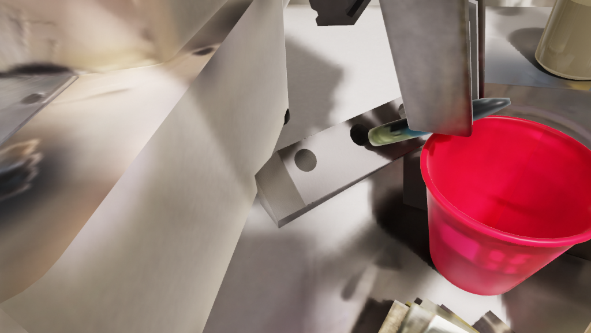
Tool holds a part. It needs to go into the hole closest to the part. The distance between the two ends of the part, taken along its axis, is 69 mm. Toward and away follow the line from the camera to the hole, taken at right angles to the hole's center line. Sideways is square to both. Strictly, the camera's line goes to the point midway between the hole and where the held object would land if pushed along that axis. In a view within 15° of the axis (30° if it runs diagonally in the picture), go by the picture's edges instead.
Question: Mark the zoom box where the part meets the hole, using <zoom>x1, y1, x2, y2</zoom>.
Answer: <zoom>340, 100, 440, 200</zoom>
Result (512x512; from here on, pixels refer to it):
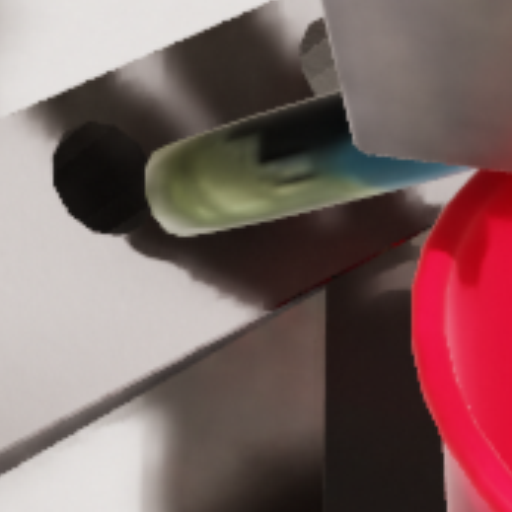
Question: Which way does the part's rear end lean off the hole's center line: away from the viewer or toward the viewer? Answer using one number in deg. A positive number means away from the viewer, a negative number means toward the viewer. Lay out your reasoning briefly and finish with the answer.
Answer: Leading end at [175, 191]
20 mm back along its center line: [330, 149]
If it were straight, that would be at [281, 119]
The difference has a component of 28.6 px away from the viewer
At about 8.29 px/mm, that's 28.6 / 8.29 = 3.4 mm
Its rear end leans asin(3.4 / 20) = 10° that way, so its leading end points toward the viewer
=> 10
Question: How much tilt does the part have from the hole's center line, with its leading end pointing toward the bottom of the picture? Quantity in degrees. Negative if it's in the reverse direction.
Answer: -15
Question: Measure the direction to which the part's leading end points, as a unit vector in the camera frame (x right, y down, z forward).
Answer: [-0.58, 0.14, 0.80]
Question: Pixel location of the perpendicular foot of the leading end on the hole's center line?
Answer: [143, 149]
